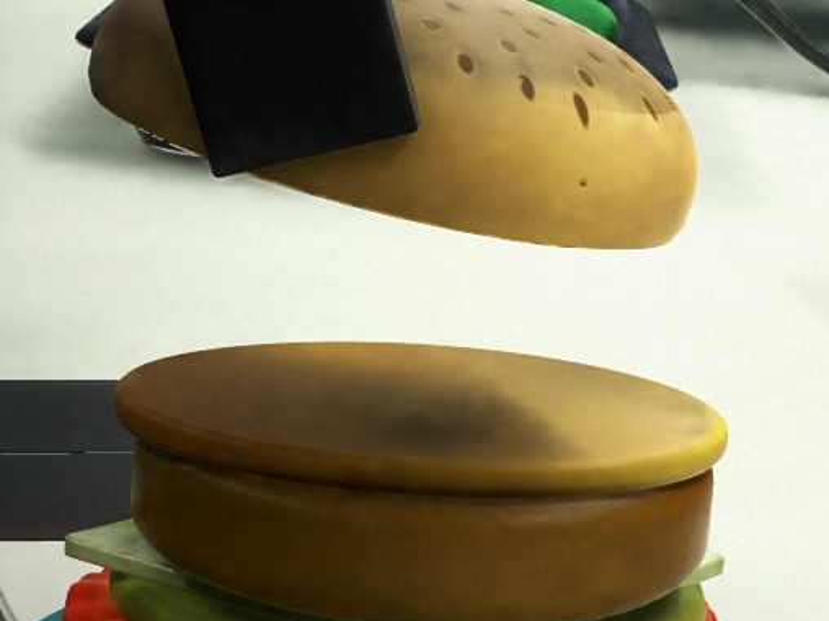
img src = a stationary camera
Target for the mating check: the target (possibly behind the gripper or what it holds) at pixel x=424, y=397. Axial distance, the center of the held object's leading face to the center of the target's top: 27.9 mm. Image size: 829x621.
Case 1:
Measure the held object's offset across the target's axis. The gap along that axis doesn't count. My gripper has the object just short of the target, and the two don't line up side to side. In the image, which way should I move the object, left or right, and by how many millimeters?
Right, 6.1 mm
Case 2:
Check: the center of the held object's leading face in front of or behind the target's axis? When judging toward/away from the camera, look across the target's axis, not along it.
in front
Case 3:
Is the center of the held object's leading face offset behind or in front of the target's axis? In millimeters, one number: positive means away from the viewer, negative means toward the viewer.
-6.7
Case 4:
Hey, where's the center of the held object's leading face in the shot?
(386, 165)
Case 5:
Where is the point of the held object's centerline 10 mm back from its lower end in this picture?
(407, 78)
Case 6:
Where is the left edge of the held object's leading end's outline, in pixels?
(87, 89)
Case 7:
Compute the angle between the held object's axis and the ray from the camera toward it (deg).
81
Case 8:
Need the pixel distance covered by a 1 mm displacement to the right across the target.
8.6
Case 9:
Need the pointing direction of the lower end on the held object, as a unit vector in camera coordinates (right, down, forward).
[-0.26, 0.94, 0.23]
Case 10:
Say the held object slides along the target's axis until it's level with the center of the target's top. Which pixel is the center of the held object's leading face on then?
(370, 407)
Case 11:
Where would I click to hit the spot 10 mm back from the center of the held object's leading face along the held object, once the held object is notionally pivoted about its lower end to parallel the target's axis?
(391, 76)
